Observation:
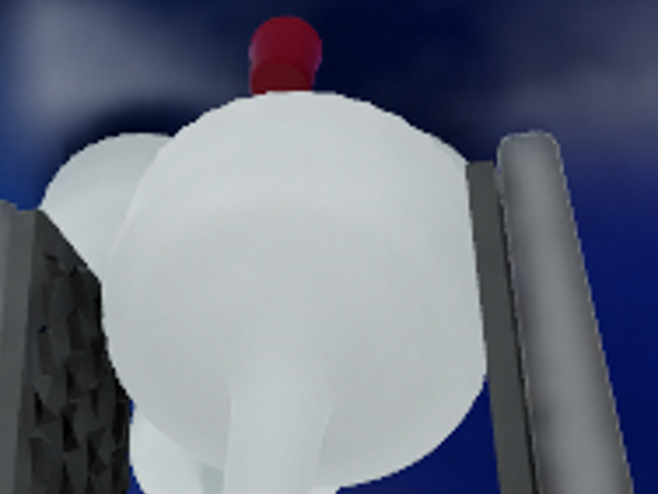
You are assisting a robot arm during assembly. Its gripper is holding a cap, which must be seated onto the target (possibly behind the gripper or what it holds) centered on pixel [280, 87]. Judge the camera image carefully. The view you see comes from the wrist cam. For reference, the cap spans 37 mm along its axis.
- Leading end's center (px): [305, 254]
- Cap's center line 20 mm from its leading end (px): [283, 388]
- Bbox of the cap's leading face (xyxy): [128, 89, 490, 402]
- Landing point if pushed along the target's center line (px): [318, 123]
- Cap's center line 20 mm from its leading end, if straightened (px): [292, 393]

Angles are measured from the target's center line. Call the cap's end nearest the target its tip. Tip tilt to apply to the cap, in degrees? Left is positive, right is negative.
+2°

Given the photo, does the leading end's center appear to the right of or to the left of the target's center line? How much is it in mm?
5 mm right

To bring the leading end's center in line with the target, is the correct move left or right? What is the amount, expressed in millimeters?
5 mm left

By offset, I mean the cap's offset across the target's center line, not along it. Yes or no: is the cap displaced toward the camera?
No

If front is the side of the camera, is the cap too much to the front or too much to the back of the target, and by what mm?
Too much to the back, 4 mm.
